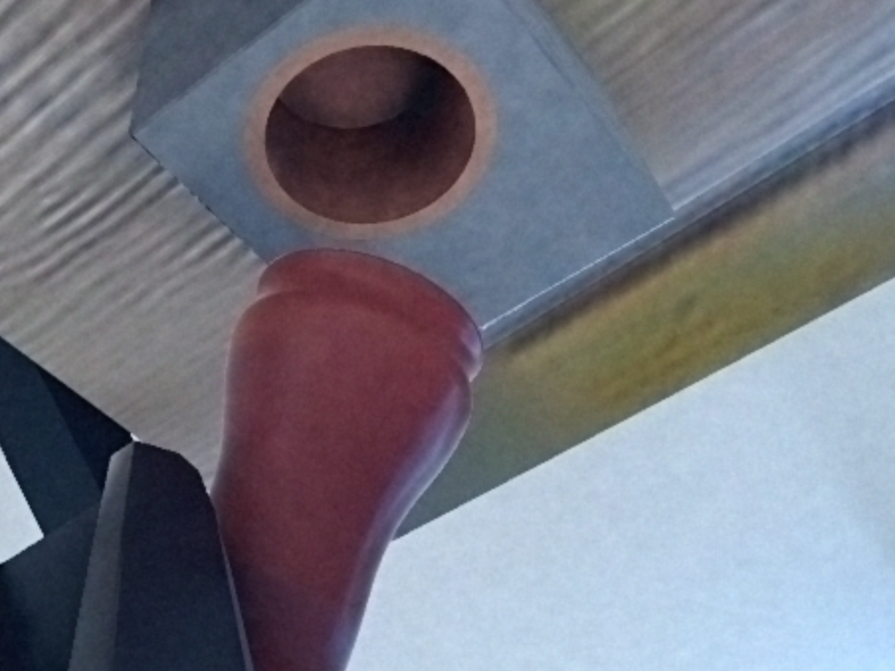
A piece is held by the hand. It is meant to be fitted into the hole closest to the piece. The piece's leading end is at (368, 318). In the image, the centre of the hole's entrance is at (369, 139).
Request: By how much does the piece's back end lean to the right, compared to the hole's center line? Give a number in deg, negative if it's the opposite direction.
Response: -24
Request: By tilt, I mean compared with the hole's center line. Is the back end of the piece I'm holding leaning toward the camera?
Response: No.
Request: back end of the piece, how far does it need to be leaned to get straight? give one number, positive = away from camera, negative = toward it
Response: -12°
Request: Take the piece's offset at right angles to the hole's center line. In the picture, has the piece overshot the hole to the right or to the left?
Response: It has overshot to the left.
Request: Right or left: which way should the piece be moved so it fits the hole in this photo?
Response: right
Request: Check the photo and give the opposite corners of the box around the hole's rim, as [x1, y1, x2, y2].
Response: [264, 45, 475, 223]
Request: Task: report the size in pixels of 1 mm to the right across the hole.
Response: 7.5
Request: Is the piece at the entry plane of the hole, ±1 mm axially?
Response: no
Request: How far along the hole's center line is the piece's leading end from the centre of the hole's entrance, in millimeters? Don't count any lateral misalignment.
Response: 35.8 mm
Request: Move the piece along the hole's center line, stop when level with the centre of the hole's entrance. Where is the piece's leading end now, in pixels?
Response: (342, 142)
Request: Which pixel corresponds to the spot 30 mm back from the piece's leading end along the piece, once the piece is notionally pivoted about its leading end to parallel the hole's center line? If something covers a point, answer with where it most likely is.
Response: (404, 558)
